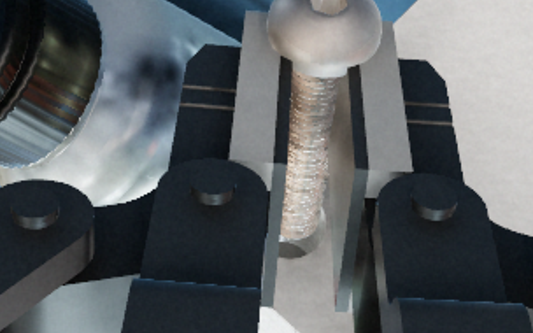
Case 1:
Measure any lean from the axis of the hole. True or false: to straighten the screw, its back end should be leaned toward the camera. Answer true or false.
true
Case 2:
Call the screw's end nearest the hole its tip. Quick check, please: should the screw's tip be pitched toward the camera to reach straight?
No
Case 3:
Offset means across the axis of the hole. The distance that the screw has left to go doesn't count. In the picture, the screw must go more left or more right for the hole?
More left
